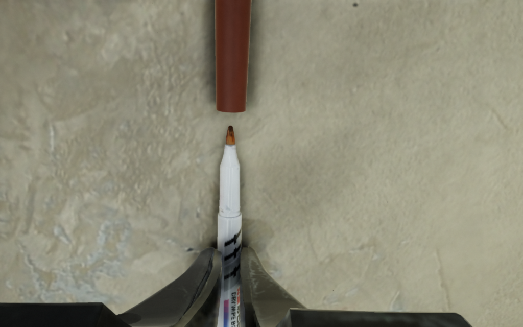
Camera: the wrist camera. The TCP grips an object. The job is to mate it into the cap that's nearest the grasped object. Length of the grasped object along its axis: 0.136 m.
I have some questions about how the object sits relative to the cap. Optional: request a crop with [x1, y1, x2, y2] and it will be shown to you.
[160, 80, 300, 220]
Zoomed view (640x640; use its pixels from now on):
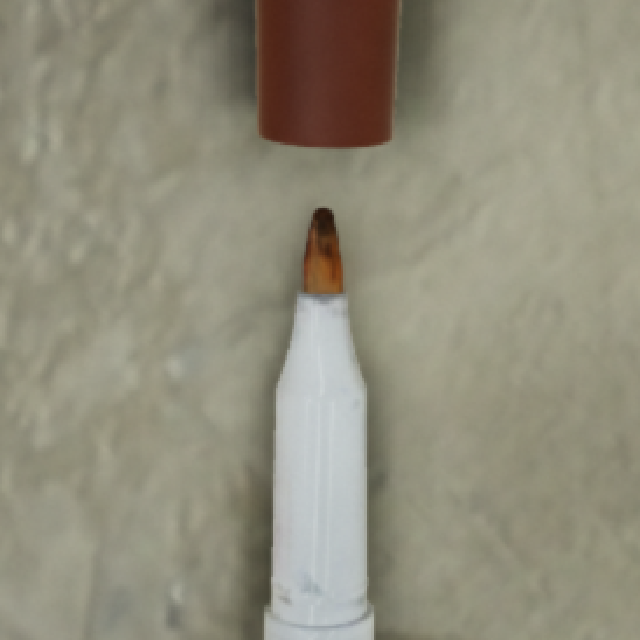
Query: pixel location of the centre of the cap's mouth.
(325, 136)
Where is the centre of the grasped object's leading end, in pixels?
(322, 207)
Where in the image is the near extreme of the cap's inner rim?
(325, 147)
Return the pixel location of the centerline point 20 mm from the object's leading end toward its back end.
(320, 433)
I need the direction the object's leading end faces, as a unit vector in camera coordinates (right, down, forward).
[0.03, -0.97, -0.22]
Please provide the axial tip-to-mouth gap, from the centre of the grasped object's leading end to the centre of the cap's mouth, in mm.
7.5
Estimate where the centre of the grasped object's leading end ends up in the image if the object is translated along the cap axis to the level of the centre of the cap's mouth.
(324, 120)
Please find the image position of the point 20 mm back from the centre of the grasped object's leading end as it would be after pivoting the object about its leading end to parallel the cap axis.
(318, 425)
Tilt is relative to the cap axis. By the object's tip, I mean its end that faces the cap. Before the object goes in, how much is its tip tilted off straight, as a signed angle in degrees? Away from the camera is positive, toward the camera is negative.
+6°
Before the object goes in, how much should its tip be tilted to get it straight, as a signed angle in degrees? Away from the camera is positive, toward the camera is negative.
-6°
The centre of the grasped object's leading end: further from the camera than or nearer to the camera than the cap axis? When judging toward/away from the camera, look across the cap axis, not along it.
further
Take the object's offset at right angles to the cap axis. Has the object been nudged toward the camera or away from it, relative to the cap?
Away from it
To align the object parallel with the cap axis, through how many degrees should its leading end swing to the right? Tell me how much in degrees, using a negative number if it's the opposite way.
1
